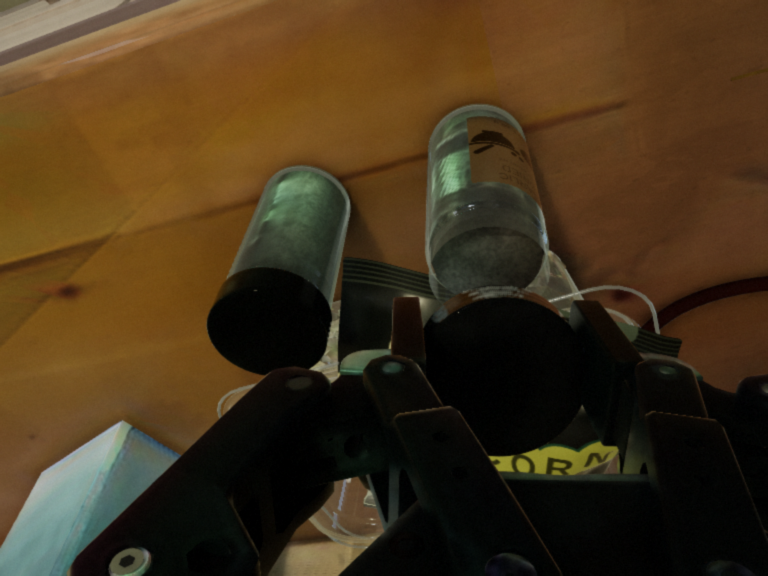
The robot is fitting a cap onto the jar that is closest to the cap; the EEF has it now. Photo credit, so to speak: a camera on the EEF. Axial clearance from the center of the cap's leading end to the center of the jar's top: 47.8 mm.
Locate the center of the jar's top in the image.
(487, 260)

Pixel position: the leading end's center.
(495, 361)

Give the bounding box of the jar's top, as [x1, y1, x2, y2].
[433, 215, 542, 301]

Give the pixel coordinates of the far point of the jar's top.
(491, 301)

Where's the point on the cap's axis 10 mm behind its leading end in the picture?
(499, 376)

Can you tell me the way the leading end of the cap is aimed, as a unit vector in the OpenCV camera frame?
[0.05, -0.27, 0.96]

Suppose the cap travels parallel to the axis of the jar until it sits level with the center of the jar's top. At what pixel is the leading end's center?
(485, 257)

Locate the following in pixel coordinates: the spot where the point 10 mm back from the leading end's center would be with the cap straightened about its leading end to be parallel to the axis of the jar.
(497, 389)

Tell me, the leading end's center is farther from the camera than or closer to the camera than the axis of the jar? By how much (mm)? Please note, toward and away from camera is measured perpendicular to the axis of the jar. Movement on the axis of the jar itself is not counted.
Closer, 1.5 mm

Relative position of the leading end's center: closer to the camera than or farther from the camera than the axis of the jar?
Closer

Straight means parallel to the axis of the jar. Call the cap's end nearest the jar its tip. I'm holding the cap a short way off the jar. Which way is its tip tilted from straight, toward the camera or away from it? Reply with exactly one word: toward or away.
away

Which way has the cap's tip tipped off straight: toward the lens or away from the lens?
Away from the lens, by 24°.

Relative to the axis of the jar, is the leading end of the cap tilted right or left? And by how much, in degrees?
Left, 5 deg

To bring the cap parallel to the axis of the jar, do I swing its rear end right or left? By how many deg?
Left, 5 deg
